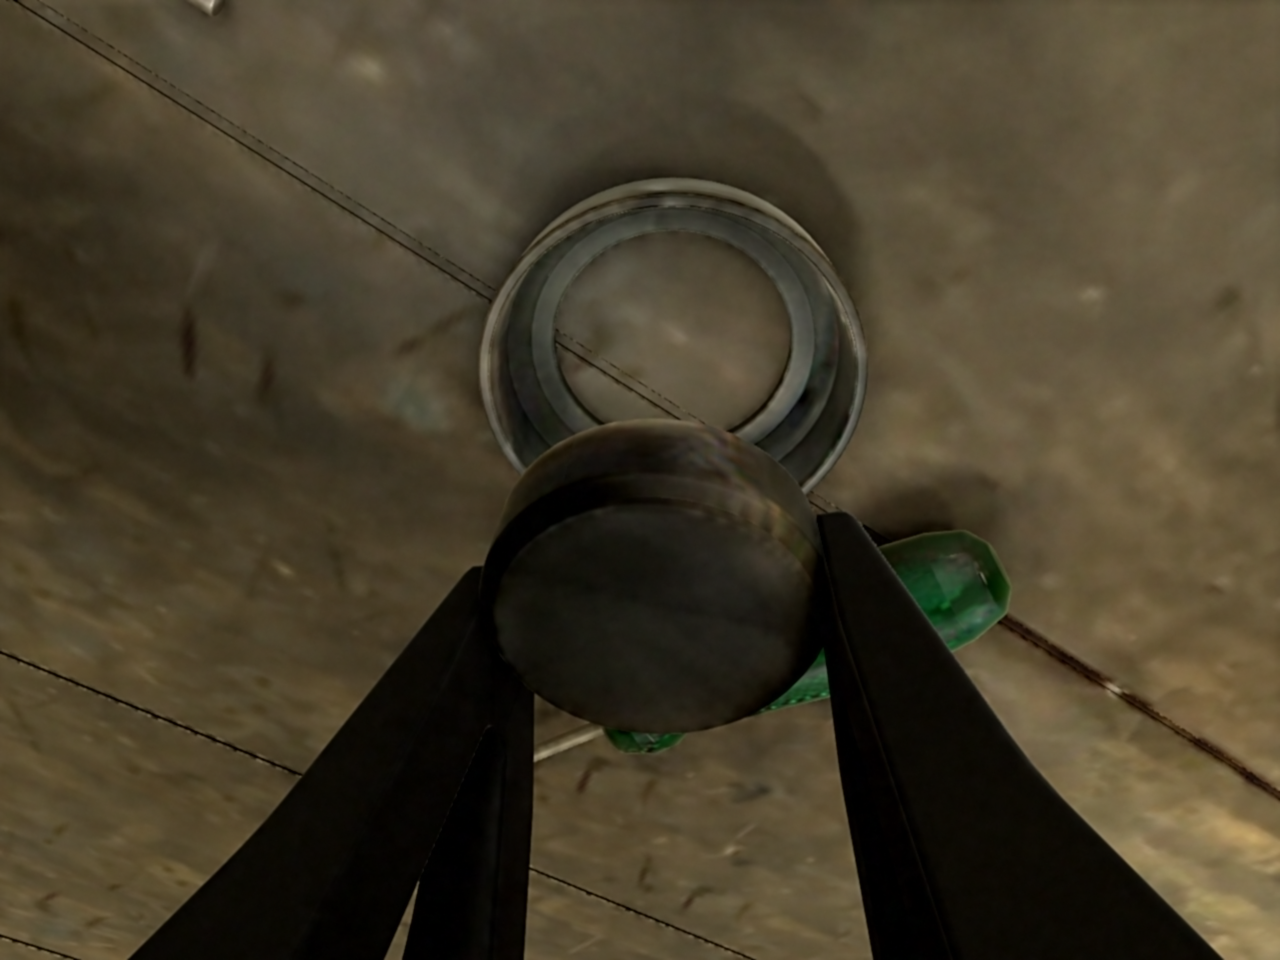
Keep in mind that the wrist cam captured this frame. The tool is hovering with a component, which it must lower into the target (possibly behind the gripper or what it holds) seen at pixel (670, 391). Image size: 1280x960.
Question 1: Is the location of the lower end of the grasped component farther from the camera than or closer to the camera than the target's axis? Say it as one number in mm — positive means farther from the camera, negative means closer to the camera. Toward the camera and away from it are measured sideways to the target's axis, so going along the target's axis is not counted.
-11
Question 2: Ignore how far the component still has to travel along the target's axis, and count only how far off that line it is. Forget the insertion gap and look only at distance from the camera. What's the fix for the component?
Move it away from the camera.
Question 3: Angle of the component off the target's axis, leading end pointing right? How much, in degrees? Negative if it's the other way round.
1
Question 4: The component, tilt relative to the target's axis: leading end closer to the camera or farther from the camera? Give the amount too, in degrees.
1° closer
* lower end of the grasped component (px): (657, 551)
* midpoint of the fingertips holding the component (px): (661, 576)
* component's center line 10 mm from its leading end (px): (653, 623)
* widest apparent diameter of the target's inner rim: 367 px
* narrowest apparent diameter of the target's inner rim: 325 px
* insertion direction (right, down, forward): [0.04, -0.56, 0.82]
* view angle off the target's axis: 28°
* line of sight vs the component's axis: 41°
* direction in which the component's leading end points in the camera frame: [0.05, -0.58, 0.81]
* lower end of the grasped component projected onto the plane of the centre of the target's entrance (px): (666, 325)
